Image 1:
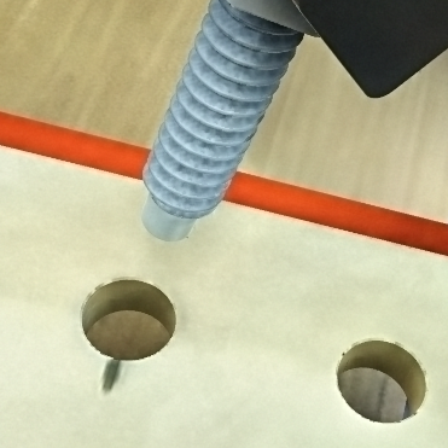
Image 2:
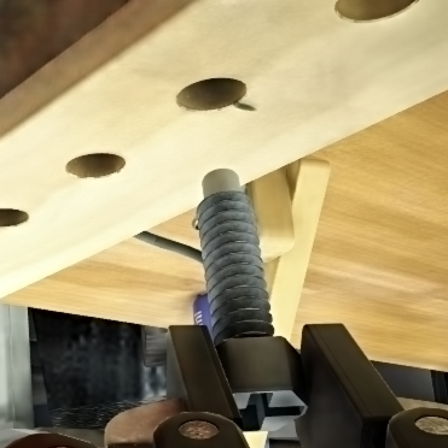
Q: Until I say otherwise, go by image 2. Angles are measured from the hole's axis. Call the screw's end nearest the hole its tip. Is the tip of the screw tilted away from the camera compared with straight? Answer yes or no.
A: yes
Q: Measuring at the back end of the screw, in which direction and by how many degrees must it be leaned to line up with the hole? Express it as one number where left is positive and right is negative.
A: +2.0°
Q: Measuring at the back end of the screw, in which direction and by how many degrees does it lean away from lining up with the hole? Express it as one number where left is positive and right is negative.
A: -2.0°
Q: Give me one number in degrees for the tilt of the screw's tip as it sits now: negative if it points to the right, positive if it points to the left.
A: +2.0°
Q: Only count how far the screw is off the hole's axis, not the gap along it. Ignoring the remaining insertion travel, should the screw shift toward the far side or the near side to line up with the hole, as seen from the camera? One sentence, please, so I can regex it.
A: It should shift toward the far side.
